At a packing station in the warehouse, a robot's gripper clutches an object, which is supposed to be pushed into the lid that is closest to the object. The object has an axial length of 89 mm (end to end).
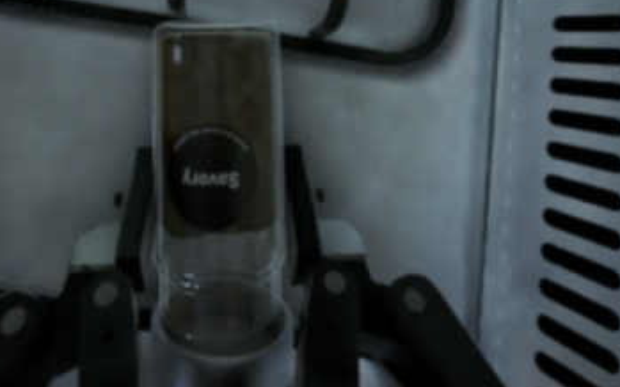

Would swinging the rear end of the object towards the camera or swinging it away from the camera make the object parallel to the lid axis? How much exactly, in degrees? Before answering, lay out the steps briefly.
If it were straight, the object would be seen about 63° from end-on
It's seen about 60° from end-on
Its rear end leans 63 - 60 = 3° towards the camera, so its leading end points away from the camera
Answer: 3° away
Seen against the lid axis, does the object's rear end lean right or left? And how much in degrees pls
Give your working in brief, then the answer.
Leading end at [221, 298]
50 mm back along its center line: [218, 139]
If it were straight, that would be at [227, 138]
The difference has a component of 8.7 px left
At about 2.93 px/mm, that's 8.7 / 2.93 = 3.0 mm
Its rear end leans asin(3.0 / 50) = 3° that way, so its leading end points right
Answer: 3° left
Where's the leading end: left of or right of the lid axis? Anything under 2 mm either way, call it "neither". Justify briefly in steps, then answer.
Leading end at [221, 298], lid at [223, 311]
Gap along the axis ≈ 2.9 mm
Pushed straight in, it lands at [220, 308]
Its miss has a component of 2.4 px left
Scale that way ≈ 3.12 px/mm
Offset = 2.4 / 3.12 = 0.8 mm
Answer: neither
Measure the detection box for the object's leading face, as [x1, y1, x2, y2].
[160, 266, 281, 341]
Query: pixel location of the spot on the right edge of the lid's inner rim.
[285, 313]
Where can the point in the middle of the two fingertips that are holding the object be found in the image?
[219, 155]
